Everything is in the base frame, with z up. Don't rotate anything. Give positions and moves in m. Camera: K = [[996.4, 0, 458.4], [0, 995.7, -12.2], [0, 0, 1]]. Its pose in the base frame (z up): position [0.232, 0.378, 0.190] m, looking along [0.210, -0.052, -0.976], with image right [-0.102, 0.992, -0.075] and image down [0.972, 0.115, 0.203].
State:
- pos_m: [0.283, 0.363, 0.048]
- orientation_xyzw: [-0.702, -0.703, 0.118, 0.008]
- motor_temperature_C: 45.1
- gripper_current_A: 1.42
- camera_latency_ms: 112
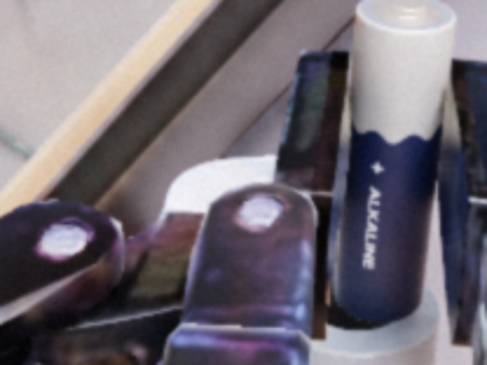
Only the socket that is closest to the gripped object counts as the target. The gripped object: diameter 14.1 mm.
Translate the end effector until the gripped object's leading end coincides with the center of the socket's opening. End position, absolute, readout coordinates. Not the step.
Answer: [0.285, 0.360, 0.049]
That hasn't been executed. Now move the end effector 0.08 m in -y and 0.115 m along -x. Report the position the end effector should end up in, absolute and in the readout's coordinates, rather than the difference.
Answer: [0.168, 0.283, 0.048]
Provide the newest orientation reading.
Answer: [-0.702, -0.703, 0.118, 0.008]
